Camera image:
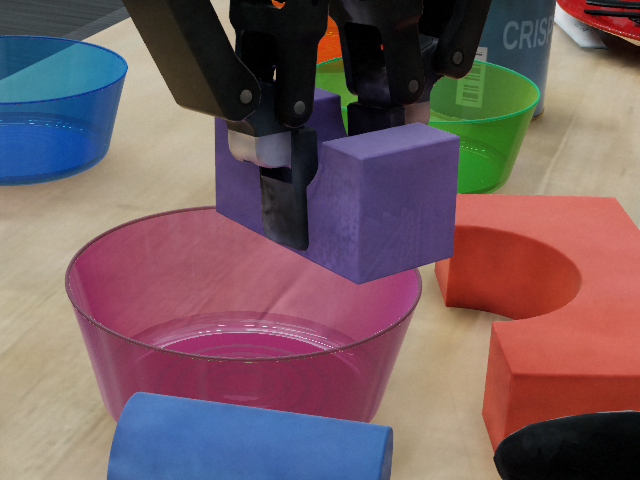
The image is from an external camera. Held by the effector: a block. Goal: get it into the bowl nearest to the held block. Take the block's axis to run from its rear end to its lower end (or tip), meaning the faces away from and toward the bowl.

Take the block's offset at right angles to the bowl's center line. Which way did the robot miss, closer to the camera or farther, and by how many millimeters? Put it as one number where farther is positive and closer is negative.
-19.4 mm
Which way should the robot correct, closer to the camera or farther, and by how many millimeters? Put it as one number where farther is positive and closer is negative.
+19.4 mm
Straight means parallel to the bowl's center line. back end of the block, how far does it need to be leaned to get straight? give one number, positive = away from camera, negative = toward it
-2°
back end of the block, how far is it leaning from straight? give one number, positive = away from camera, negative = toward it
+2°
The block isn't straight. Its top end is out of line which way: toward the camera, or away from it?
away
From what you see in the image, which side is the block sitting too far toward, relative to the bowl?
The right
